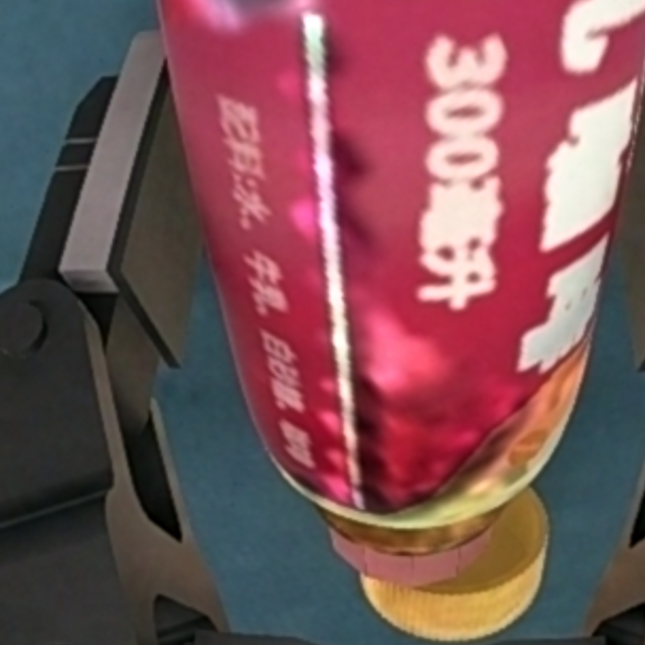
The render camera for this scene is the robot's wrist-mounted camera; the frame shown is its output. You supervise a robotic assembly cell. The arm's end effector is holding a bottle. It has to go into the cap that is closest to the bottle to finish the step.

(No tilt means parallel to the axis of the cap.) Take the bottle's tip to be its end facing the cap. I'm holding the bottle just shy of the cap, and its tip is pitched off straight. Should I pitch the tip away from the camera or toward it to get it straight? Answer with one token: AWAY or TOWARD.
TOWARD

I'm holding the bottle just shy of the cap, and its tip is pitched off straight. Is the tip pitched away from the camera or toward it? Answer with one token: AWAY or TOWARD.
AWAY

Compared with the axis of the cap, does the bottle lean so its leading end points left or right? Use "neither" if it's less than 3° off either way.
neither

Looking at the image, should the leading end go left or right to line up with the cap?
right

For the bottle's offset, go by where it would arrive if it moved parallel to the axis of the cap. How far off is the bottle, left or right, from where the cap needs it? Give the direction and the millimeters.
8.3 mm left

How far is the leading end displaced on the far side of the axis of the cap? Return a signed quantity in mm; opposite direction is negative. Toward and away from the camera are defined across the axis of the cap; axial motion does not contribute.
-2.1

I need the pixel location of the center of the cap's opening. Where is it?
(452, 520)

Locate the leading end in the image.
(410, 513)

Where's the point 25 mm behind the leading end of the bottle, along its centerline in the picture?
(410, 432)

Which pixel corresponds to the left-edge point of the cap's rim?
(366, 518)

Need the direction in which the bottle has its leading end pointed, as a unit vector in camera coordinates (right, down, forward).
[0.03, 0.75, 0.66]

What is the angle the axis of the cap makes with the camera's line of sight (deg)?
43

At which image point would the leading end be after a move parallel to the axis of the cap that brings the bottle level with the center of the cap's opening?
(410, 527)

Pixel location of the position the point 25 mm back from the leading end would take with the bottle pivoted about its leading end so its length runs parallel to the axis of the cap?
(409, 413)
